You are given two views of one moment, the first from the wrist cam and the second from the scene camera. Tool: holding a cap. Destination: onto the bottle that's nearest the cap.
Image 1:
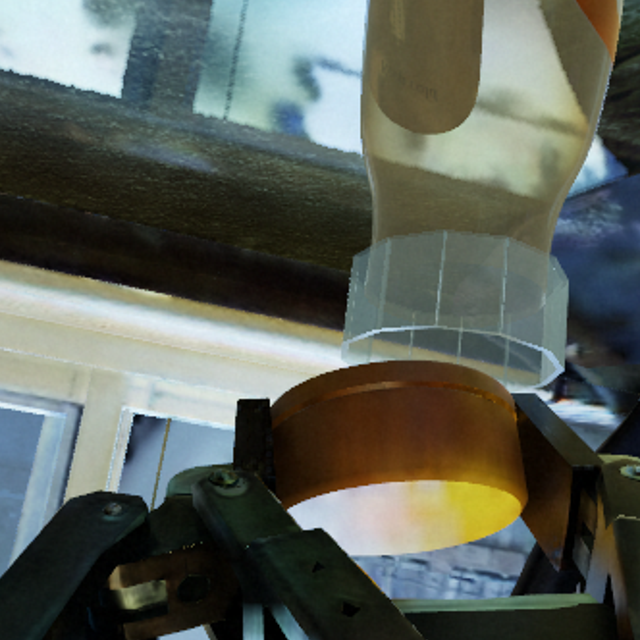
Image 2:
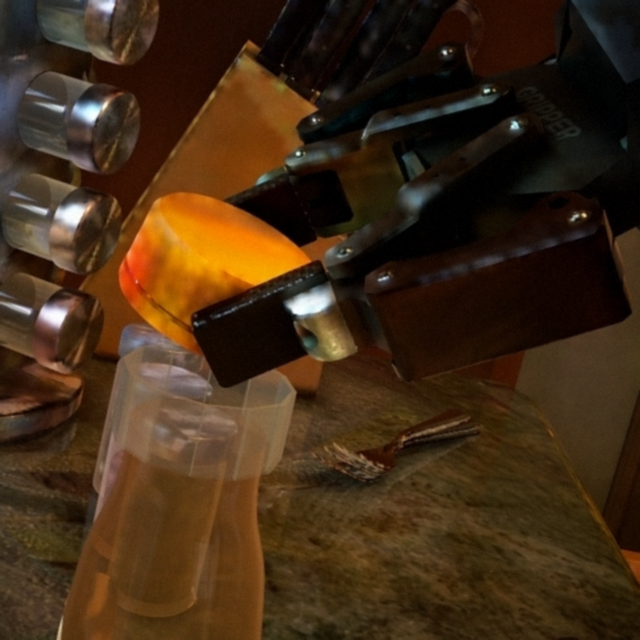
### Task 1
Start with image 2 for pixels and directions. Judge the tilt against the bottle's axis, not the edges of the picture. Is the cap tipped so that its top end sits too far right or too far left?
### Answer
right
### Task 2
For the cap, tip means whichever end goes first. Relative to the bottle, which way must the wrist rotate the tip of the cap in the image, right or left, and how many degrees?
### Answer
Right, 16 degrees
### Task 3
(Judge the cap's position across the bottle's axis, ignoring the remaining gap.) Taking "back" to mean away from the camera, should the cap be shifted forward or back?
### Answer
forward
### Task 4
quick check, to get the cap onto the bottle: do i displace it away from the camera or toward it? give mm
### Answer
toward the camera, 11 mm
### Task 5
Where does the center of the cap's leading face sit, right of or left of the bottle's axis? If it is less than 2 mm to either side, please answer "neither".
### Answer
left
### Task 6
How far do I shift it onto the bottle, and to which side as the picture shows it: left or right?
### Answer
5 mm to the right
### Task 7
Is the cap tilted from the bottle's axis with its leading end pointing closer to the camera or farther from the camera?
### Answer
farther
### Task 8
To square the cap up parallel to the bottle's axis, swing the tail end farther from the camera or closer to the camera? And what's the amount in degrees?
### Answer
6° farther
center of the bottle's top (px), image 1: [447, 364]
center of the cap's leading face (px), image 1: [385, 418]
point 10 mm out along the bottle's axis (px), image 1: [443, 408]
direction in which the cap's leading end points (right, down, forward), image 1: [-0.03, -0.87, 0.49]
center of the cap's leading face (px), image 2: [203, 313]
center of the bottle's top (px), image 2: [210, 374]
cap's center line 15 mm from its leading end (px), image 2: [227, 269]
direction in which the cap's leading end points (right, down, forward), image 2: [-0.47, 0.81, 0.35]
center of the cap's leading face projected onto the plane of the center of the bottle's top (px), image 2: [194, 358]
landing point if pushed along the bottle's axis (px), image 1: [392, 360]
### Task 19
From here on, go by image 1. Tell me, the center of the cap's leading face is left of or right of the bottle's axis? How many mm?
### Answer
12 mm left
